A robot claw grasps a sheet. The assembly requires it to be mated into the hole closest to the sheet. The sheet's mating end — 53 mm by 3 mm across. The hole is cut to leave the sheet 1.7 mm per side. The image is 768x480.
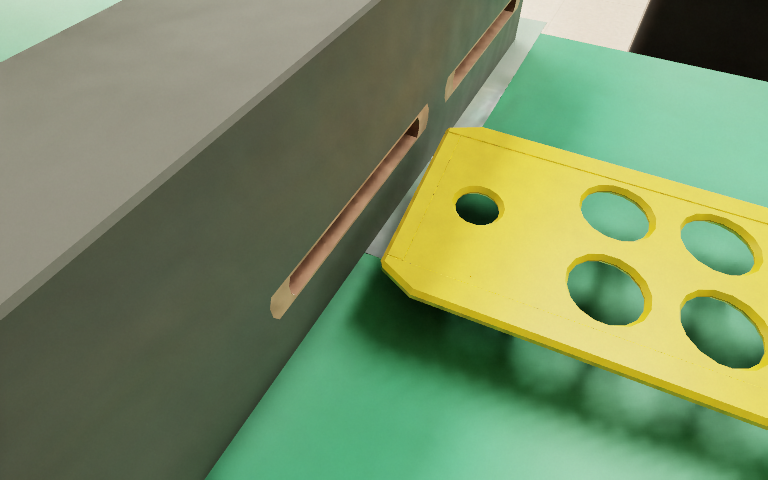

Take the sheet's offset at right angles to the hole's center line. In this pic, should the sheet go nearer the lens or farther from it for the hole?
Nearer

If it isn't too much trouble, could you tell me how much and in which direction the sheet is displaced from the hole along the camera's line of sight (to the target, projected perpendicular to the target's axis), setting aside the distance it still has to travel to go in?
4.6 mm away from the camera

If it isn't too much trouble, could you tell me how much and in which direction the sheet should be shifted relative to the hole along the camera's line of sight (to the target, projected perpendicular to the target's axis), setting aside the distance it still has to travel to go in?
4.6 mm toward the camera

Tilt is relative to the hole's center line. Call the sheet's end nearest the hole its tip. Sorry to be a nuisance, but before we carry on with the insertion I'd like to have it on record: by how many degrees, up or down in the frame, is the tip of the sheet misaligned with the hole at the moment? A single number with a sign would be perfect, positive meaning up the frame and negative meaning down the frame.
-2°

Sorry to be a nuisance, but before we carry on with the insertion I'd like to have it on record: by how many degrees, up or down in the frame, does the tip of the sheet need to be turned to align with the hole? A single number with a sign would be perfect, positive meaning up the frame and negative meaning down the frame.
+2°

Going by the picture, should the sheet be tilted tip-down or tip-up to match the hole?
tip-up

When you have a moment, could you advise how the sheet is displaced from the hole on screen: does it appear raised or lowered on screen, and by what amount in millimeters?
Raised, 5.3 mm

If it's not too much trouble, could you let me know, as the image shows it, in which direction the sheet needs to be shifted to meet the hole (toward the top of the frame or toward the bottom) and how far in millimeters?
Toward the bottom of the frame, 5.3 mm

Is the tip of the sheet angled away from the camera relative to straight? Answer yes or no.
no

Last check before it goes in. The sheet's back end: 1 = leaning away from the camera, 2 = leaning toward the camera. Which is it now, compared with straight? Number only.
1
